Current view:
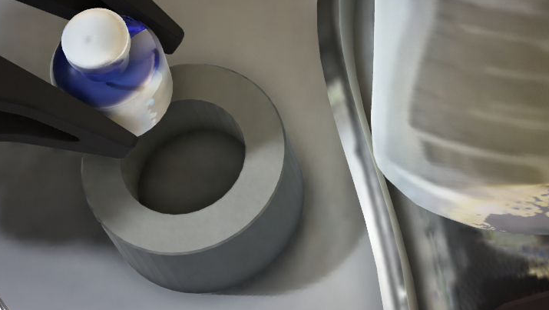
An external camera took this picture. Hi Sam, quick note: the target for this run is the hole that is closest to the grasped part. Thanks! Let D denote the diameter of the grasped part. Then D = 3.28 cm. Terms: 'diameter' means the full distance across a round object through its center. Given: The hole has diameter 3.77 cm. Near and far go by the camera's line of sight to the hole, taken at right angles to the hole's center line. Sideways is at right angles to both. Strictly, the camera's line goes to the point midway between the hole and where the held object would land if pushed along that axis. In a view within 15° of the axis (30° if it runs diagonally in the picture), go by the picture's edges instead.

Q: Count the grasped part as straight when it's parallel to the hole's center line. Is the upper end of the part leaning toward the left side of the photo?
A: No
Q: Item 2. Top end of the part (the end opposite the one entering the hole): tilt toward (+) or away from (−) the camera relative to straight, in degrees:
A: 3.8°
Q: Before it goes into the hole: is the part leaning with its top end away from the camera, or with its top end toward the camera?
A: toward
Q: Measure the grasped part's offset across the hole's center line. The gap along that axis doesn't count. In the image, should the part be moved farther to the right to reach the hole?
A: Yes
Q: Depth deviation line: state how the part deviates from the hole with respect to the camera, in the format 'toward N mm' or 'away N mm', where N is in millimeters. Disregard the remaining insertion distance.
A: away 18 mm
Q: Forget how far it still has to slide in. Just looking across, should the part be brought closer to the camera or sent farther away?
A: closer
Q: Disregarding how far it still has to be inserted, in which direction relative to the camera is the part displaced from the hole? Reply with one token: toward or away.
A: away
